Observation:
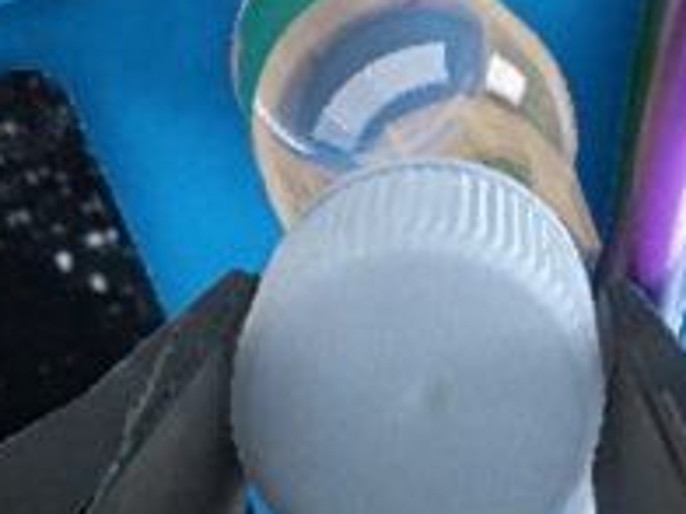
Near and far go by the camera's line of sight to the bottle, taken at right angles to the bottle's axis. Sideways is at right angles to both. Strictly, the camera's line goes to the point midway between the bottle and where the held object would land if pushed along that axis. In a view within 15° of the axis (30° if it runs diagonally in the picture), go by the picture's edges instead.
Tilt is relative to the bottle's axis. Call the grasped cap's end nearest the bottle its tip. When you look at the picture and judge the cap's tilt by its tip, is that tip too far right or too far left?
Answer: The tip is too far right.

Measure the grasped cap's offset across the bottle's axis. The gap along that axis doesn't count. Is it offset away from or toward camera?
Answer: Toward

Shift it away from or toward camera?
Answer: Away

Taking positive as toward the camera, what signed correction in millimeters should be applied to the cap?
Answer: -11.1 mm

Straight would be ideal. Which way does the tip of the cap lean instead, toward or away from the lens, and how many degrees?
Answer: Away from the lens, 11°

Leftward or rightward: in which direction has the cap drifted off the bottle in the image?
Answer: Leftward

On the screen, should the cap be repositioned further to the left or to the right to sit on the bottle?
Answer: It should be repositioned further to the right.
